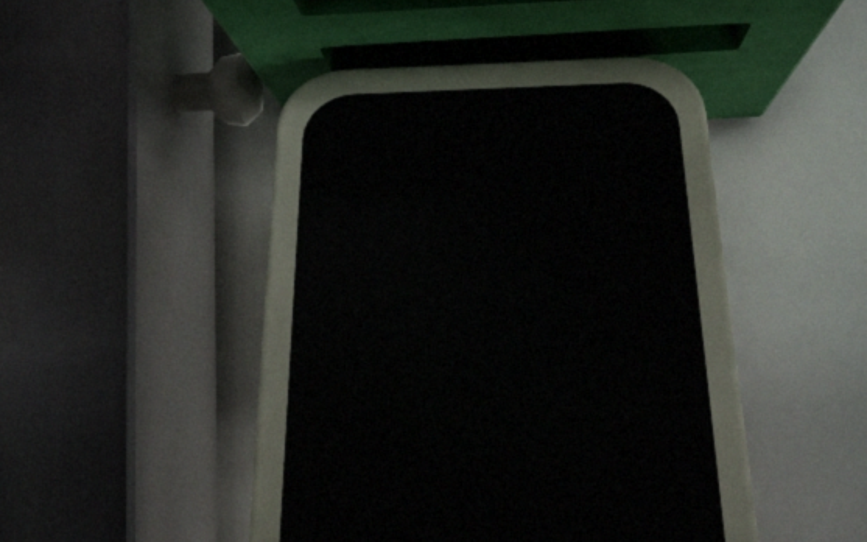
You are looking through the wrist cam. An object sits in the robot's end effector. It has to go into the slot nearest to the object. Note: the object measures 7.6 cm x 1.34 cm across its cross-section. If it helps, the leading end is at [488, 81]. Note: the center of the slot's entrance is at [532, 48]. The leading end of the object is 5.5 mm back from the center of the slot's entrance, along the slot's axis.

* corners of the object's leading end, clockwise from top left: [313, 69], [664, 53], [657, 93], [325, 107]
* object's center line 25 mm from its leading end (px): [491, 200]
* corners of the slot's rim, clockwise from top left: [318, 47], [752, 22], [738, 49], [332, 72]
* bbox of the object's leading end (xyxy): [313, 53, 664, 107]
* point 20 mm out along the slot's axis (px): [538, 153]
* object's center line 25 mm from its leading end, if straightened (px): [494, 213]
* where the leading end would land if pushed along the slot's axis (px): [487, 53]
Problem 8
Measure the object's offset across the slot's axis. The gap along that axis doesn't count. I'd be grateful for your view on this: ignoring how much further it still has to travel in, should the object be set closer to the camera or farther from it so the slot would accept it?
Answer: closer
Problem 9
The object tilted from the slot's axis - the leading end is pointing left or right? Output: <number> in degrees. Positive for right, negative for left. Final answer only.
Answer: 0
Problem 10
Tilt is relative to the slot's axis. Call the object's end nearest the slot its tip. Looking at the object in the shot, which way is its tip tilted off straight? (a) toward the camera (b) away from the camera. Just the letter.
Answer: b
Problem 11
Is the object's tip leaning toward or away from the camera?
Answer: It's leaning away from the camera.
